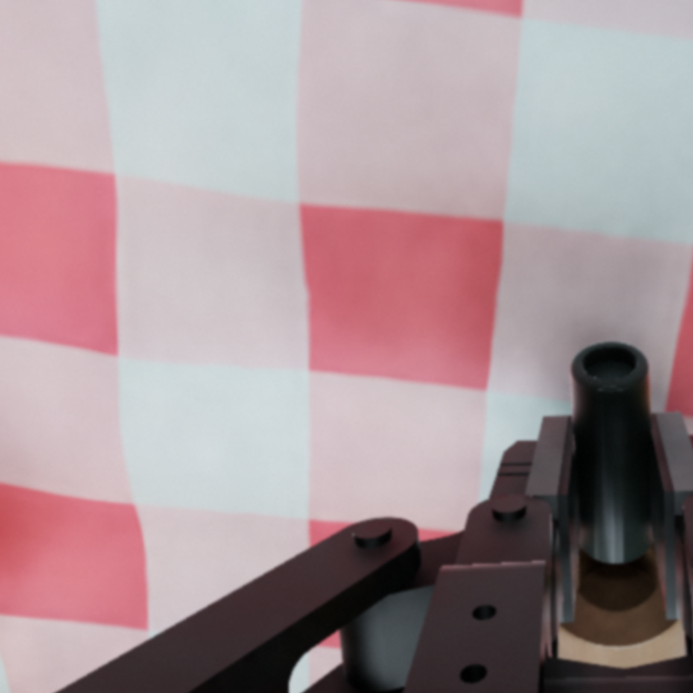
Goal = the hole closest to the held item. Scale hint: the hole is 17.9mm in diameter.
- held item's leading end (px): (615, 532)
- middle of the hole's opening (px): (616, 570)
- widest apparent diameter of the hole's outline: 87 px
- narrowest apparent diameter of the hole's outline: 77 px
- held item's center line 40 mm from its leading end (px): (610, 379)
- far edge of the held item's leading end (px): (614, 502)
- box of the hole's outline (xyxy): [572, 533, 659, 611]
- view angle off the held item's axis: 40.7 degrees
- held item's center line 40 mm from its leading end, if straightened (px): (609, 390)
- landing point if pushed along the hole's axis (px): (616, 551)

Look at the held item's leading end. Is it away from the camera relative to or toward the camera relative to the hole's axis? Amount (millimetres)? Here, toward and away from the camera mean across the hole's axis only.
away, 5 mm

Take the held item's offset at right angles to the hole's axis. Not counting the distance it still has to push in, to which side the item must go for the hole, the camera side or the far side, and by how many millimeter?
To the camera side, 5 mm.

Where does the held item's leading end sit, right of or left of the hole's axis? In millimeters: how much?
0 mm

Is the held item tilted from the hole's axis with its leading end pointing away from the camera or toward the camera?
toward

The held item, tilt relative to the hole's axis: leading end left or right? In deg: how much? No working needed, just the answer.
left, 0.3 degrees
